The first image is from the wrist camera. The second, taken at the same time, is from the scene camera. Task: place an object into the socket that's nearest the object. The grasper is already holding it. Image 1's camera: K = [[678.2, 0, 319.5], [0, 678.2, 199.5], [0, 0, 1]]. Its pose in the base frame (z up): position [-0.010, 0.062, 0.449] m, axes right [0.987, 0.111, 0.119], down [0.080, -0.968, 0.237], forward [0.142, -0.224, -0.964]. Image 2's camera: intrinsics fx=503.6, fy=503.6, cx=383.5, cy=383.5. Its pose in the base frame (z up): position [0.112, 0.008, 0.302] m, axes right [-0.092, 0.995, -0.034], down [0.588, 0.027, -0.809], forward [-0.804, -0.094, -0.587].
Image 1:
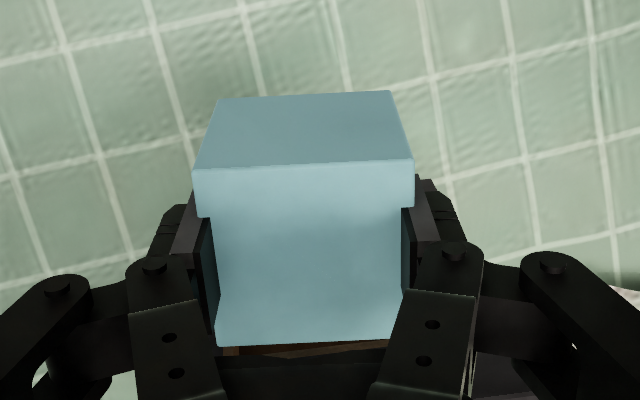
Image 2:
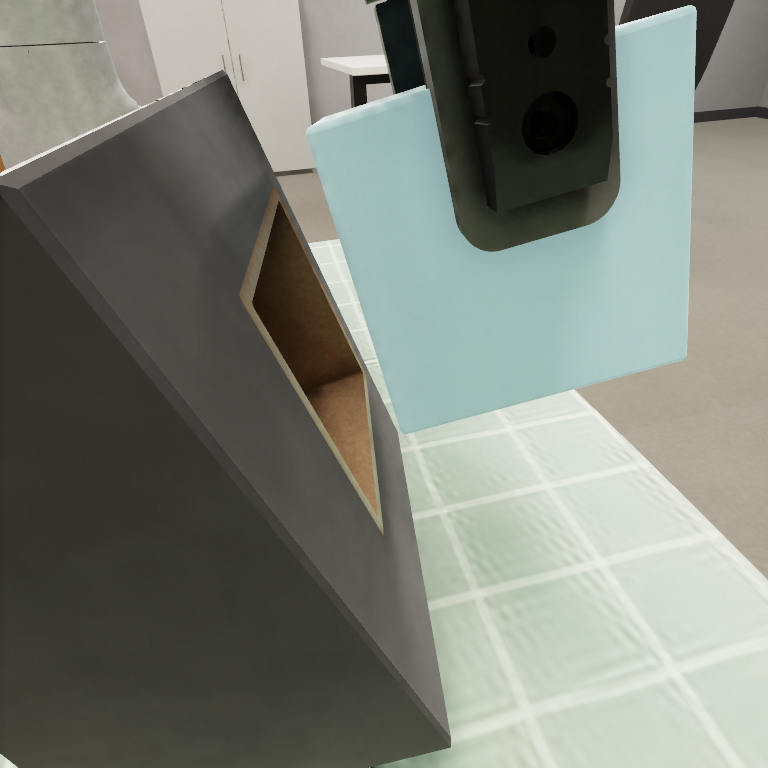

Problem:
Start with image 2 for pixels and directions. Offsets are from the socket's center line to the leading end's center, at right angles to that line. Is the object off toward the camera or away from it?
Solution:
toward

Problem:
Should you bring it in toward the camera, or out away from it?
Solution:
Out away from it

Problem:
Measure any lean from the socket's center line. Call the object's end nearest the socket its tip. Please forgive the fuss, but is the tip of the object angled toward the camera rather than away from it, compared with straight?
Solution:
Yes

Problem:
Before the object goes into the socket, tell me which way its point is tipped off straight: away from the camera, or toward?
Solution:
Toward

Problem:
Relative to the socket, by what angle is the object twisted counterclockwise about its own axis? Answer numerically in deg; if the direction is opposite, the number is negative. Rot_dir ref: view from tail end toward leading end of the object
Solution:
-7

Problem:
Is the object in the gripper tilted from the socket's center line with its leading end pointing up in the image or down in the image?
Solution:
up

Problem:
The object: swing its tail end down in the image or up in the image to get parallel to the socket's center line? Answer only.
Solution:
up

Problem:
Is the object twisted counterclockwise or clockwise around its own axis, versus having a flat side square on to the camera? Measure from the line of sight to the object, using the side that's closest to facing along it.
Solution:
counterclockwise
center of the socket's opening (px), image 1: (312, 289)
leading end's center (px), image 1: (313, 287)
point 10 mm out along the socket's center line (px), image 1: (311, 264)
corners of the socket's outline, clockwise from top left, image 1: (228, 250), (375, 234), (412, 336), (233, 358)
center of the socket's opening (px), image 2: (325, 349)
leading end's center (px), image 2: (357, 262)
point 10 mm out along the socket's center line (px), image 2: (368, 334)
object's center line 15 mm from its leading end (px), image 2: (430, 240)
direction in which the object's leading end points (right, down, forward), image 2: [-0.96, 0.27, 0.07]
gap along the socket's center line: 14 mm
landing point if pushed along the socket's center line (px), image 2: (294, 286)
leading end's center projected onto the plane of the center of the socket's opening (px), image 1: (315, 322)
